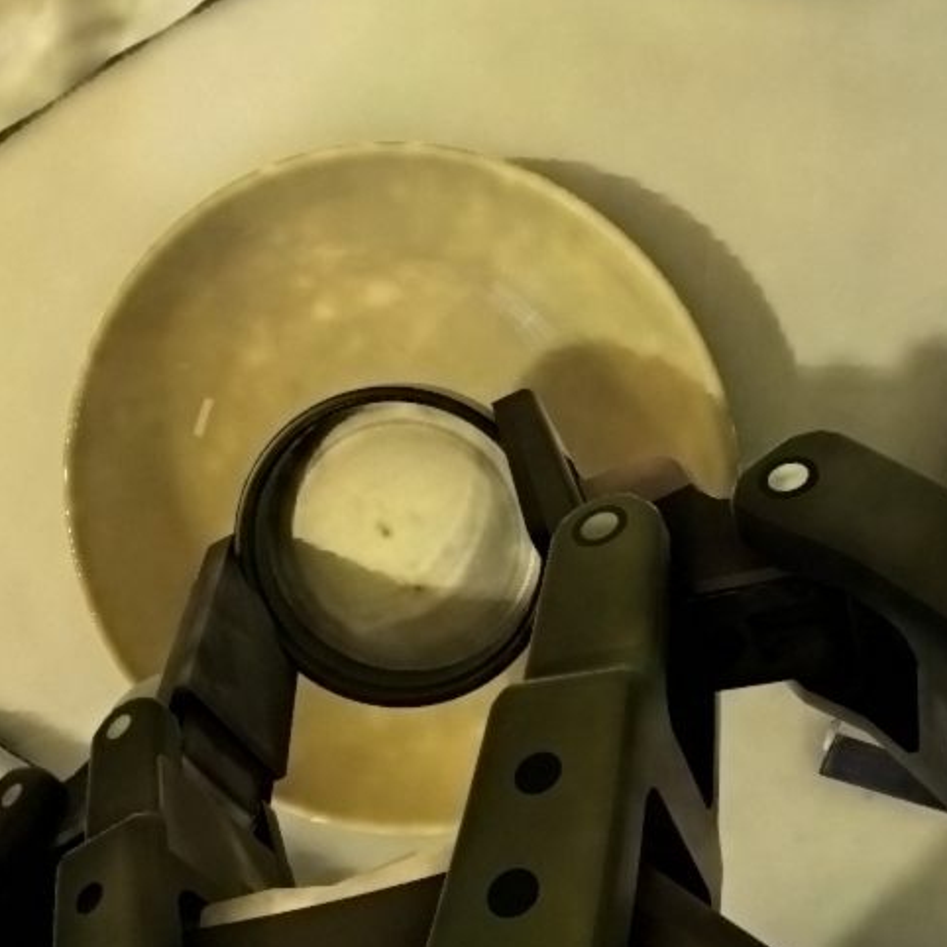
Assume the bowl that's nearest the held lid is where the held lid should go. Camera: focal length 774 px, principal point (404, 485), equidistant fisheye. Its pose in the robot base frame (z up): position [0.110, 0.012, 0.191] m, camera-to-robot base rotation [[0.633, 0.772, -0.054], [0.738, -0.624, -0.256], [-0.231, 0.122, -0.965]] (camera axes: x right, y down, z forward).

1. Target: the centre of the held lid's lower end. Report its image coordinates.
(404, 535)

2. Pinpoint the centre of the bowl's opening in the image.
(360, 511)

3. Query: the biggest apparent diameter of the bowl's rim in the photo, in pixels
680 px

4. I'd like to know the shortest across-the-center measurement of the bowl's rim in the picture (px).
648 px

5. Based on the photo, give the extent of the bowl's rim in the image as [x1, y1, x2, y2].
[70, 154, 725, 826]

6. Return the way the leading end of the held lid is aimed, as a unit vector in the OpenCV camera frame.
[0.18, -0.19, 0.96]

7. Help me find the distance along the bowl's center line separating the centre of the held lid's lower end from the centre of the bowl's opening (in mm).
20.2 mm

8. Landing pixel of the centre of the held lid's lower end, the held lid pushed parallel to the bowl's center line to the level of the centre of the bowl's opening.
(429, 515)

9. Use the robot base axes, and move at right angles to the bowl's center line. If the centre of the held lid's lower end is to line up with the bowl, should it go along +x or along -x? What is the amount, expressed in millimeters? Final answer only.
-x, 9.1 mm

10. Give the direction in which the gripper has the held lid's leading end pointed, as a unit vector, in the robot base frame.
[-0.08, 0.01, -1.00]

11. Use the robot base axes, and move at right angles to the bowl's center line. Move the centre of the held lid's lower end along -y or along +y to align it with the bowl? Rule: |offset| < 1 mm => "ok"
-y

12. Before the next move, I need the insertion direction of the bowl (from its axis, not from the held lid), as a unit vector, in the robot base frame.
[0.00, 0.00, -1.00]

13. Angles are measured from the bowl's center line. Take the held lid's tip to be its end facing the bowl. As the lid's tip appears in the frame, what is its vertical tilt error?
Tip tilted up

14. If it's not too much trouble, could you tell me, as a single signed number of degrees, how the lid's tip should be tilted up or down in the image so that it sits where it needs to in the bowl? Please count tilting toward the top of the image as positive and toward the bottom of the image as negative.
-4°

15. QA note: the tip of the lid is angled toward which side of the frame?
Left
